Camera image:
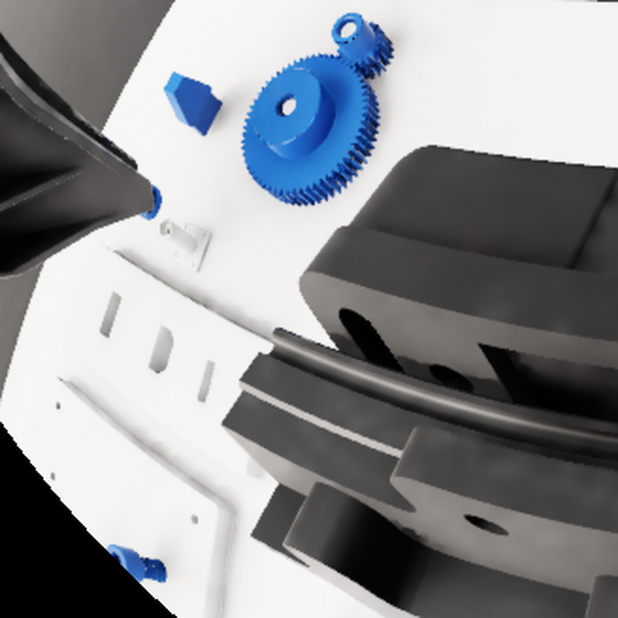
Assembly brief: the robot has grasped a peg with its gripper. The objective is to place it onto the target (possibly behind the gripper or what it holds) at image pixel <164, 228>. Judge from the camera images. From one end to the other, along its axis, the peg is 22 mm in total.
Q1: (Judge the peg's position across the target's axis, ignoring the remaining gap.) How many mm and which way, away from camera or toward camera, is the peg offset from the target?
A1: 8 mm away from the camera.
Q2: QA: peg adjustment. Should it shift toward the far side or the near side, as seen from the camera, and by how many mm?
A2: Near side, 8 mm
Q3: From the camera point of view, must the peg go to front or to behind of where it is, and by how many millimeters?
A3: To front, 8 mm
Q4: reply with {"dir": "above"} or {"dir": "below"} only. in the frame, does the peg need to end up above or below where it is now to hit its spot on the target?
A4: {"dir": "below"}
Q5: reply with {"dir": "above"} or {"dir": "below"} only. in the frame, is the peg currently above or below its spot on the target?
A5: {"dir": "above"}
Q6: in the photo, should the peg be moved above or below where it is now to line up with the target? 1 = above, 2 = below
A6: 2
